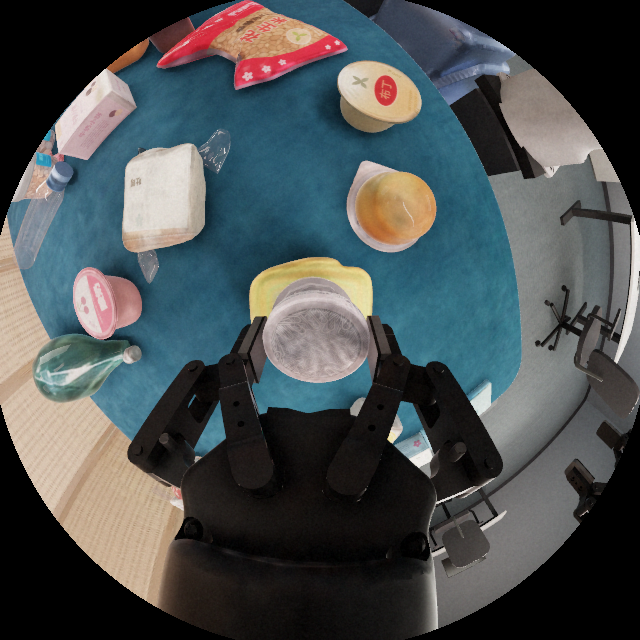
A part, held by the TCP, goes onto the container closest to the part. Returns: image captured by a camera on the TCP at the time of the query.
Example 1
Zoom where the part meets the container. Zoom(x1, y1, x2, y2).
zoom(220, 210, 410, 400)
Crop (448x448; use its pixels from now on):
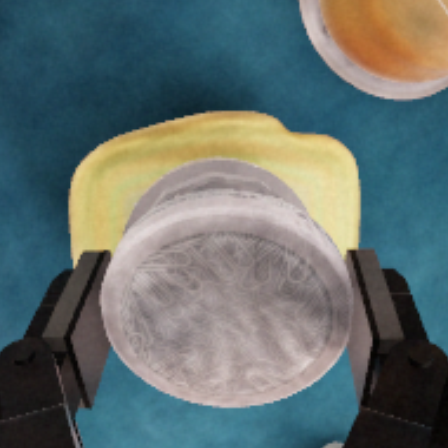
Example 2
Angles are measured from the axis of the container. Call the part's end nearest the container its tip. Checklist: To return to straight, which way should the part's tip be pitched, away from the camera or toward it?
The tip should be pitched 11° away from the camera.
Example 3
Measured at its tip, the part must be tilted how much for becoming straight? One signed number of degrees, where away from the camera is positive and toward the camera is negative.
+11°
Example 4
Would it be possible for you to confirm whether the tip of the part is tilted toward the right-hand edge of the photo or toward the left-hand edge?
It is tilted toward the right-hand edge.
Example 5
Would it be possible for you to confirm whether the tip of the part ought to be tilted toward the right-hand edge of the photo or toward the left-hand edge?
It ought to be tilted toward the left-hand edge.
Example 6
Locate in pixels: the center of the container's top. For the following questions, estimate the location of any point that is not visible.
[222, 268]
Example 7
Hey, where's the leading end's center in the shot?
[227, 299]
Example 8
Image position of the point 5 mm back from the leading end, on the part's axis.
[227, 311]
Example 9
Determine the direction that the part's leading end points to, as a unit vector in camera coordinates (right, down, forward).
[0.03, -0.54, 0.84]
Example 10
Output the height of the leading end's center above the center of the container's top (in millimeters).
24.4 mm
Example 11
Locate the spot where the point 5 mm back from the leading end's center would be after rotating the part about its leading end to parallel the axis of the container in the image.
[229, 308]
